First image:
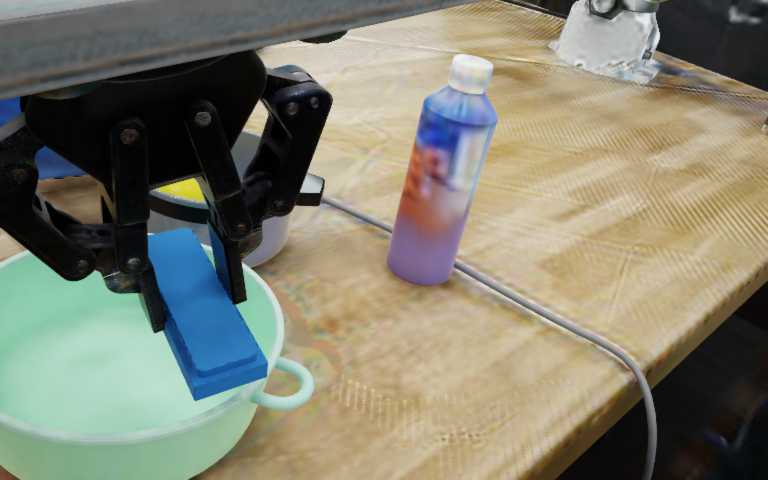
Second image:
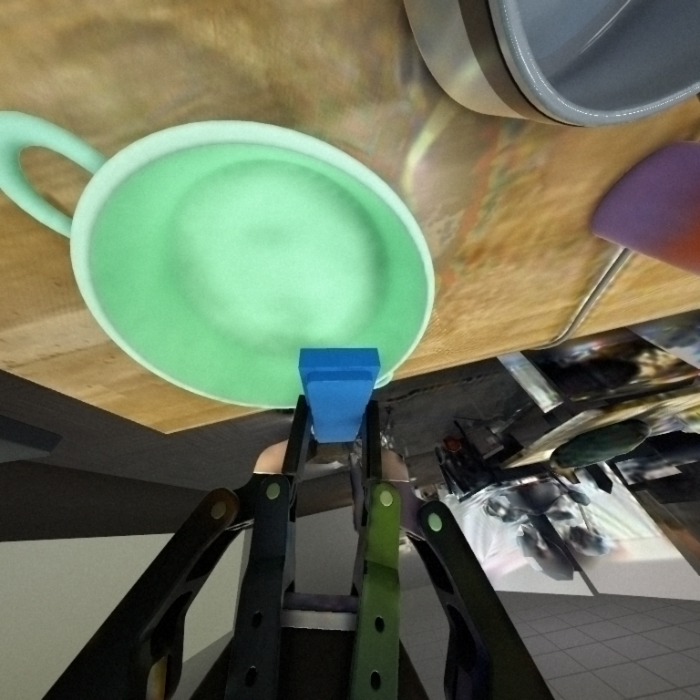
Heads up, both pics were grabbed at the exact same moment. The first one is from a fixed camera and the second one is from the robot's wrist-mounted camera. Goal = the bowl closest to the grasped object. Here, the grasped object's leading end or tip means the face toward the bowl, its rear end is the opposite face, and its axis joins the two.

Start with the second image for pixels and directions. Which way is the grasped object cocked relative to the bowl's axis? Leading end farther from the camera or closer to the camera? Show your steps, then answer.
If it were straight, the grasped object would be seen about 61° from end-on
It's seen about 66° from end-on
Its rear end leans 66 - 61 = 5° farther from the camera, so its leading end points closer to the camera
=> closer
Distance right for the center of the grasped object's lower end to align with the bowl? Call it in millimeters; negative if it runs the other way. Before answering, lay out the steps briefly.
Leading end at (337, 397), bowl at (291, 339)
Gap along the axis ≈ 20.2 mm
Pushed straight in, it lands at (333, 370)
Its miss has a component of 39.5 px right
Scale that way ≈ 1.71 px/mm
Offset = 39.5 / 1.71 = 23.1 mm
=> -23.1
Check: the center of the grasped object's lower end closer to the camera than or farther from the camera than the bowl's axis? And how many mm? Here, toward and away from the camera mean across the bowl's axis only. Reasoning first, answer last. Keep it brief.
The second image: leading end at (337, 397), bowl at (291, 339)
The first image: leading end at (193, 313), bowl at (125, 316)
Let g be the gap along the axis, d the offset away from the second image's camera, and s the offset to the right in the second image
s ≈ 23.1 mm
In the second image it looks 33.4 mm out along the axis: 0.7 g + 0.7 d - 0.1 s = 33.4
In the first image it looks 0.1 mm out along the axis: 0.77 g - 0.62 d + 0.14 s = 0.1
Solving: g = 20.5 mm, d = 30.5 mm
=> farther, 30.5 mm
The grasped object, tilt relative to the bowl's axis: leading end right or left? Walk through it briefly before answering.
Leading end at (337, 397)
10 mm back along its center line: (337, 413)
If it were straight, that would be at (339, 413)
The difference has a component of 1.8 px left
At about 1.77 px/mm, that's 1.8 / 1.77 = 1.0 mm
Its rear end leans asin(1.0 / 10) = 6° that way, so its leading end points right
=> right
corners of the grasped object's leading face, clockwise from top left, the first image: (129, 258), (193, 243), (267, 377), (194, 402)
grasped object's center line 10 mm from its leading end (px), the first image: (193, 297)
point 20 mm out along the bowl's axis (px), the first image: (125, 283)
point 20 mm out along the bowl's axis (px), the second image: (290, 369)
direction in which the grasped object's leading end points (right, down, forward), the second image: [-0.06, -0.79, 0.61]
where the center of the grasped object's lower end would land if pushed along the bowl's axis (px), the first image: (191, 346)
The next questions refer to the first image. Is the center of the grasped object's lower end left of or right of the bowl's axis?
right
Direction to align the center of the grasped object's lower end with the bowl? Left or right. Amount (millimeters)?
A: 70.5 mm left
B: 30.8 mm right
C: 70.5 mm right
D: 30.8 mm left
D
